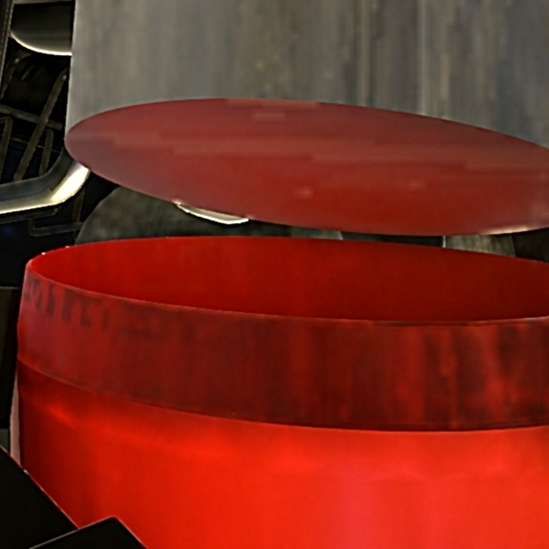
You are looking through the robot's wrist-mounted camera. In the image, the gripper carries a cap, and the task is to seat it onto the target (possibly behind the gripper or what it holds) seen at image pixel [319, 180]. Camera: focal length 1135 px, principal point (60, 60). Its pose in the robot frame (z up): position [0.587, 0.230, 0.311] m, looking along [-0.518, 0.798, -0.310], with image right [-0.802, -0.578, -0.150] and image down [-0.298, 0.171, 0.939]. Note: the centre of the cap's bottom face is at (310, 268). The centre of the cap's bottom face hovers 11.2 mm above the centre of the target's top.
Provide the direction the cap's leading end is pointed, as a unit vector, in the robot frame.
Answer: [0.26, -0.15, -0.95]
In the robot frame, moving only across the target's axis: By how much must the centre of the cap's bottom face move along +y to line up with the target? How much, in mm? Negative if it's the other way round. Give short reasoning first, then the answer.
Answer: Move right ≈ 0.2 mm, along [-0.68, -0.73, 0.00]
Move to the far side ≈ -0.6 mm, along [-0.73, 0.68, 0.00]
y: 0.2 × -0.73 + -0.6 × 0.68 = -0.6 mm
Final answer: -0.6
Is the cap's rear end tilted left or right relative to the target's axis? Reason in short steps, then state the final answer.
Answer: Leading end at (310, 268)
30 mm back along its center line: (308, 509)
If it were straight, that would be at (290, 521)
The difference has a component of 18.3 px right
At about 8.52 px/mm, that's 18.3 / 8.52 = 2.1 mm
Its rear end leans asin(2.1 / 30) = 4° that way, so its leading end points left
Final answer: right
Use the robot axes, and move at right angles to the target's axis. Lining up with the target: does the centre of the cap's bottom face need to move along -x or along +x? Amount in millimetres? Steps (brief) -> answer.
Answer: Move right ≈ 0.2 mm, along [-0.68, -0.73, 0.00]
Move to the far side ≈ -0.6 mm, along [-0.73, 0.68, 0.00]
x: 0.2 × -0.68 + -0.6 × -0.73 = 0.3 mm
Final answer: +x, 0.3 mm
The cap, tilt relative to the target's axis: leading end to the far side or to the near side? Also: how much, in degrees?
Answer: near side, 17°
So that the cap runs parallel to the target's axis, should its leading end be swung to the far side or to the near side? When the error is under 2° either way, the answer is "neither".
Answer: far side
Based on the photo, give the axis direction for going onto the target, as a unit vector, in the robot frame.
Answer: [0.00, 0.00, -1.00]
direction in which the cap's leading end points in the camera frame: [0.02, -1.00, 0.04]
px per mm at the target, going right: 8.0
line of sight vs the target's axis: 76°
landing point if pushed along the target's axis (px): (317, 181)
